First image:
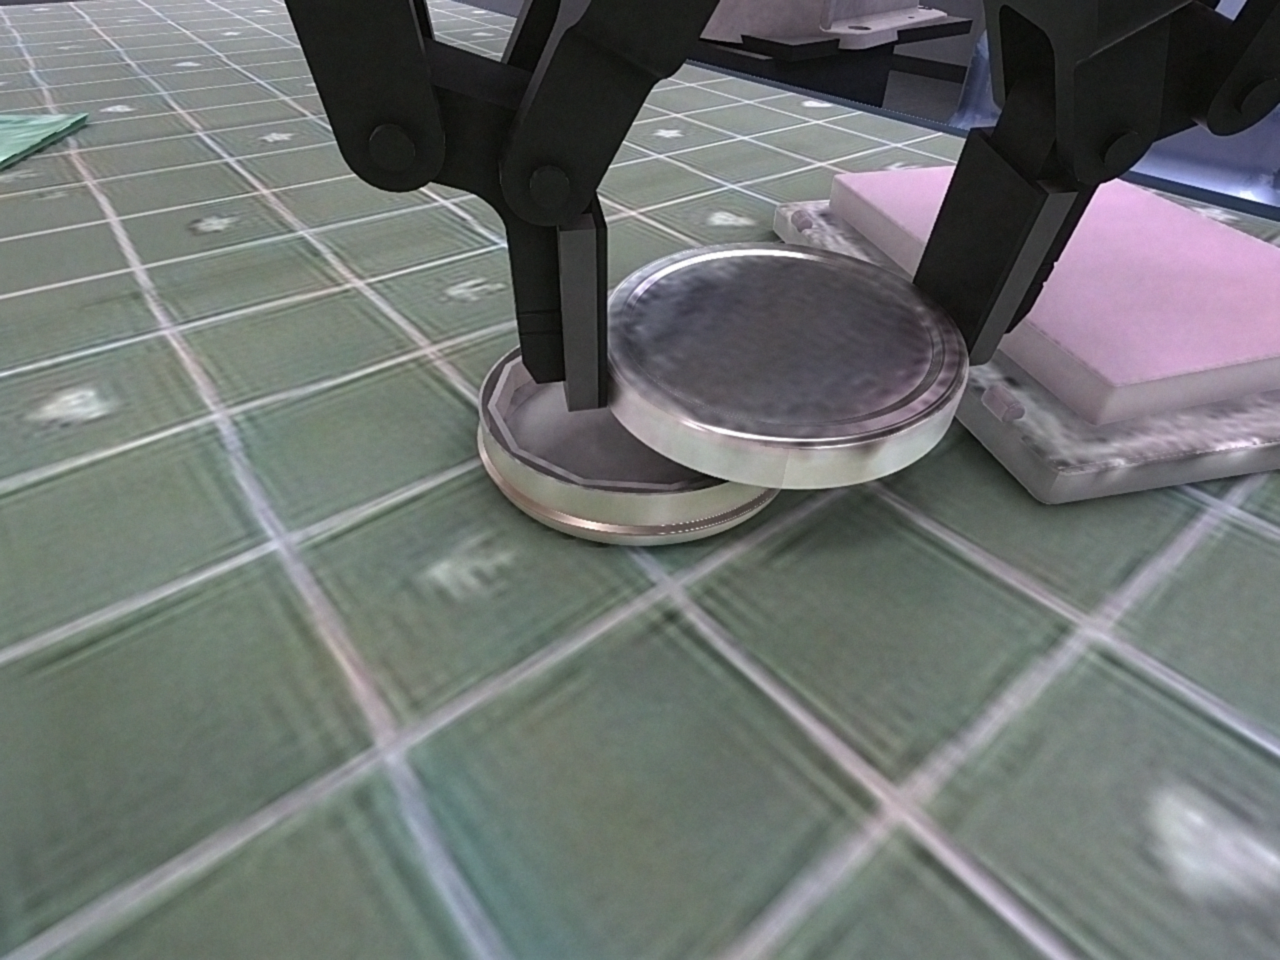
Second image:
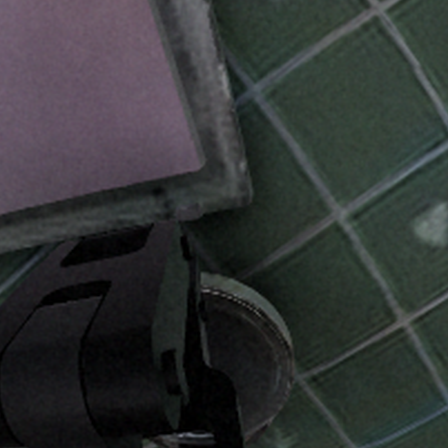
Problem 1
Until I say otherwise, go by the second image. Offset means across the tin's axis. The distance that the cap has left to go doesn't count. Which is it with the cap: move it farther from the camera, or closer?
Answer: Move it farther from the camera, 24.8 mm.

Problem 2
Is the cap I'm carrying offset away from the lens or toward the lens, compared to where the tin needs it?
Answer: It's offset toward the lens.

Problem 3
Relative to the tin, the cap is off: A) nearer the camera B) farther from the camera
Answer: A

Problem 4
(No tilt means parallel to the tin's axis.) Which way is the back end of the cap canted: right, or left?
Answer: It's canted right.
